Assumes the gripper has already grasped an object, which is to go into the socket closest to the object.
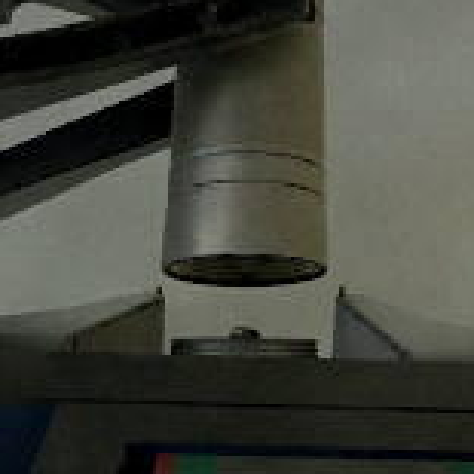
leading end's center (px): [245, 326]
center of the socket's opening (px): [245, 272]
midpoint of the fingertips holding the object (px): [249, 329]
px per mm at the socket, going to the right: 6.3

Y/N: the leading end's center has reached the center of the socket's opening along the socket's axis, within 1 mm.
no
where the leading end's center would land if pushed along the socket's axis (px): [246, 280]

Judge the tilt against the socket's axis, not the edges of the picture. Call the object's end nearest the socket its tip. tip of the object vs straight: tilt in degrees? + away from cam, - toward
-7°

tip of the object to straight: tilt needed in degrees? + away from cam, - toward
+7°

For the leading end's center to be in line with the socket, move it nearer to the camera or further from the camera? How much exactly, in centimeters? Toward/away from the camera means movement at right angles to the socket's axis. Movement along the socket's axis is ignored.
Unclear from this view: somewhere between 1.5 cm nearer and 0.5 cm nearer. A closer look or another angle would help.
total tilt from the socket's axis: 7°
